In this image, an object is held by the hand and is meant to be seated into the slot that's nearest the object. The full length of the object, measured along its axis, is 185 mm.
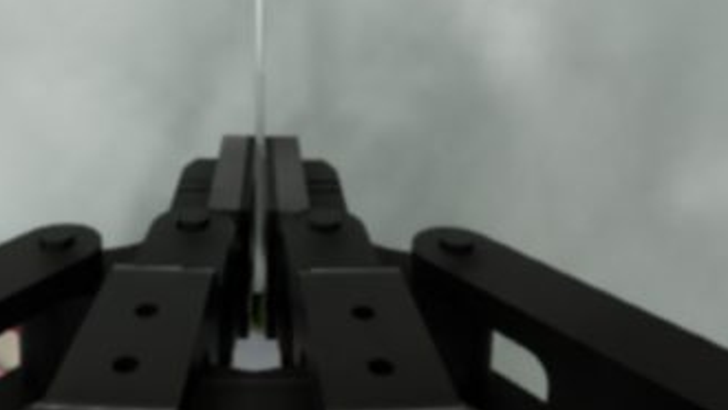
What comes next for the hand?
Tilt the object's back end 14° to the right and 4° away from the viewer, pivoting on its leading end. Move the object 1 mm to the right and 3 mm away from the viewer. Then slide it straight in.

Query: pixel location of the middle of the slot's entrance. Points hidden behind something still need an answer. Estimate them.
x=256, y=306

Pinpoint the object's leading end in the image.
x=258, y=289

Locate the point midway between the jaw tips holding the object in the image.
x=259, y=195

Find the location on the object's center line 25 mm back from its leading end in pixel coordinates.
x=258, y=175

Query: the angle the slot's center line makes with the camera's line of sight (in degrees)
62

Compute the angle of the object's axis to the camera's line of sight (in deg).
61

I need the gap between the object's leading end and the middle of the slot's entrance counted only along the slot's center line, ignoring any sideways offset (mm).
5

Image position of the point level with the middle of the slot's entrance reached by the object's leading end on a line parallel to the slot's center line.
x=251, y=311

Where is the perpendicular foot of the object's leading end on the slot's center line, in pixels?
x=263, y=285

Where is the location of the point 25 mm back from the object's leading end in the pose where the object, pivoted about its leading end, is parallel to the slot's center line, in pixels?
x=289, y=177
